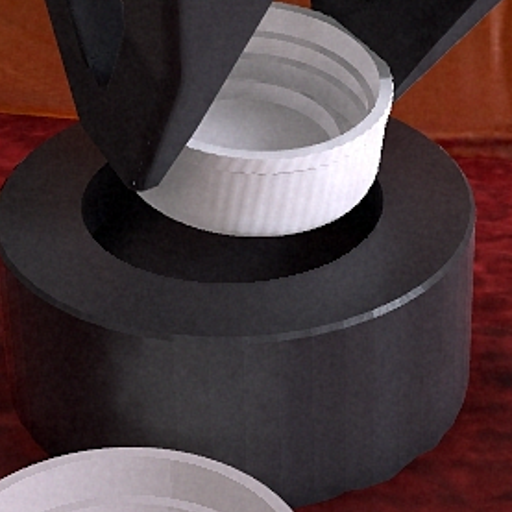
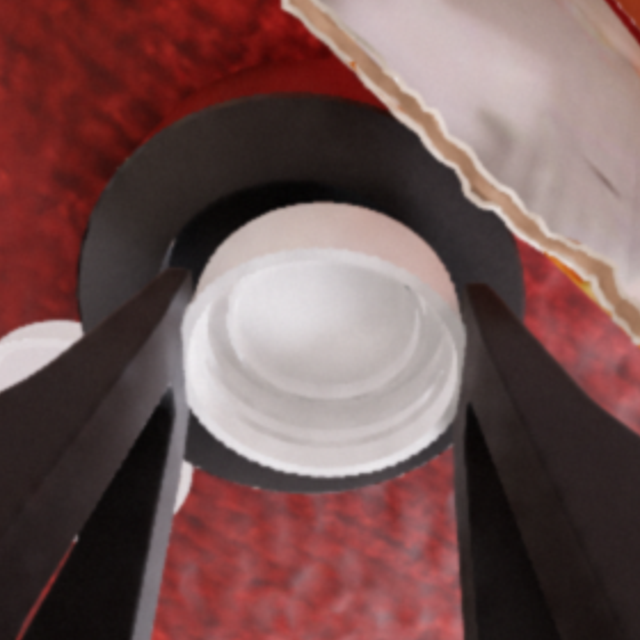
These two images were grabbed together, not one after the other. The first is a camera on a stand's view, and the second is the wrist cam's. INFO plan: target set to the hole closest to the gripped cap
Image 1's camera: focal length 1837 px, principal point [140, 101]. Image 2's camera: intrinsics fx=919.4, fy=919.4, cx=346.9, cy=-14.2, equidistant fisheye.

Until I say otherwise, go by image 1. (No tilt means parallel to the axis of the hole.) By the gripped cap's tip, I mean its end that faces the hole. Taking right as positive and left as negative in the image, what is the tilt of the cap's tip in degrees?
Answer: -4.7°

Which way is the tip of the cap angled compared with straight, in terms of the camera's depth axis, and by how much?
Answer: Away from the camera, 7.4°

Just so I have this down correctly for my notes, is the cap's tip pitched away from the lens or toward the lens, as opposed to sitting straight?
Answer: Away

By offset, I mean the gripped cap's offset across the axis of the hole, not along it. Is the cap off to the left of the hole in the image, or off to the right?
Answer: It's off to the right.

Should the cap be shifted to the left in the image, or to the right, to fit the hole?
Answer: It should be shifted to the left.

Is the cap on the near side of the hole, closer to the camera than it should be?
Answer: No

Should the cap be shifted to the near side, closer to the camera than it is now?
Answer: Yes
